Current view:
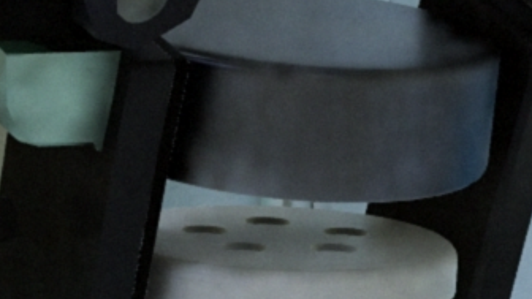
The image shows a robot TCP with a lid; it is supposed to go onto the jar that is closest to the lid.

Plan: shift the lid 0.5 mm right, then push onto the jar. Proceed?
No. That move goes the wrong way. Tilt the lid's tail end 3° left and 5° away from the camera, pivoting on its bottom. Shift the lid 0.5 mm left. Then push it straight on.
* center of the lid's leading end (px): x=287, y=149
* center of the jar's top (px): x=279, y=234
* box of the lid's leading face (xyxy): [86, 100, 486, 205]
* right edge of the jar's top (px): x=458, y=242
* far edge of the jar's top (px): x=280, y=202
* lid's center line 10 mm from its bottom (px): x=296, y=59
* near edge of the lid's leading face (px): x=284, y=202
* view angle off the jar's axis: 79°
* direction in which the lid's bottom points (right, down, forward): [-0.11, 0.96, 0.27]
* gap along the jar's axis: 9.5 mm
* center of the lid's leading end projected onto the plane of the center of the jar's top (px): x=284, y=234
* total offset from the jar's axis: 0.5 mm
